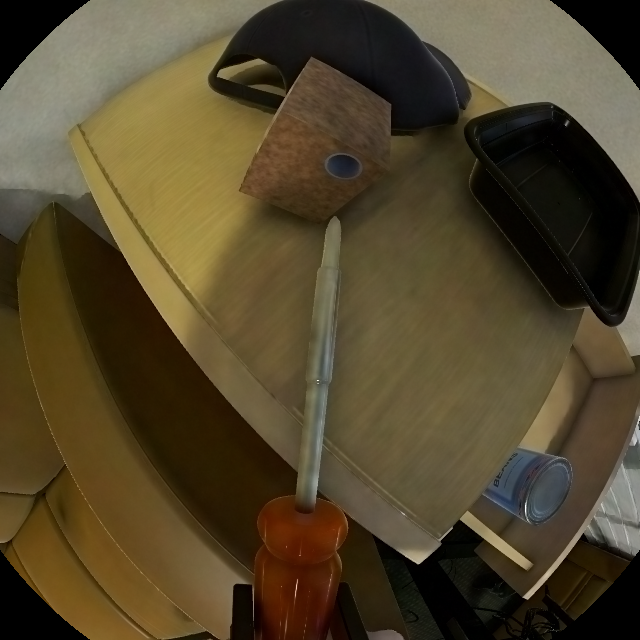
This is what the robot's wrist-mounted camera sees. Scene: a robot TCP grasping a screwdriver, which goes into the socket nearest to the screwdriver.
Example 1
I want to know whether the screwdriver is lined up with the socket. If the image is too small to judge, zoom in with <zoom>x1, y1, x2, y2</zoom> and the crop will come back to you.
<zoom>260, 150, 440, 330</zoom>
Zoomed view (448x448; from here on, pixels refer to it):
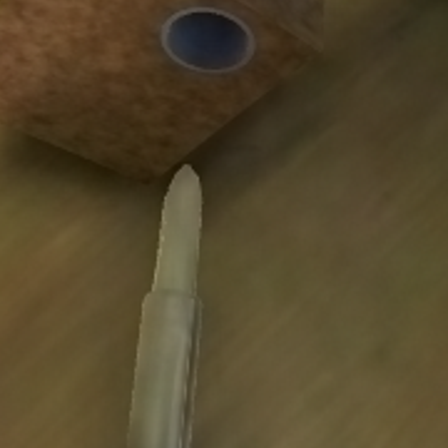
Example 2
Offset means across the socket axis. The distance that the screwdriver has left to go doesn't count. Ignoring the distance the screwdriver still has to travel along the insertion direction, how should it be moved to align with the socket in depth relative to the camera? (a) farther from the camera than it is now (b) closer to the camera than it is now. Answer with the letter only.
b
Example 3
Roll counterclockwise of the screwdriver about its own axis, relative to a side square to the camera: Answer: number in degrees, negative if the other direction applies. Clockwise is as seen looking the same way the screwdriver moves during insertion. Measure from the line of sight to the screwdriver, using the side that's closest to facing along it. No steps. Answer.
-14
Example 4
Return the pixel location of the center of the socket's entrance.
(207, 41)
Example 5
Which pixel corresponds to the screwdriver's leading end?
(186, 166)
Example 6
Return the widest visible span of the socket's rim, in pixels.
83
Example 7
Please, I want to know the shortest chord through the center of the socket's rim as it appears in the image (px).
56
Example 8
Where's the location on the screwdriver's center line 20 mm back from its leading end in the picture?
(174, 289)
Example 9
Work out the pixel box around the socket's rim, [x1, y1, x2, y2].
[166, 11, 249, 69]
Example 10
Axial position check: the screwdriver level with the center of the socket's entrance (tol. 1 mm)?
no
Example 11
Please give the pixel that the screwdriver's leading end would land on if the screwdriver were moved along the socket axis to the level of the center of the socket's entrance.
(207, 50)
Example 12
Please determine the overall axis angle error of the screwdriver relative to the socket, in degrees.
4
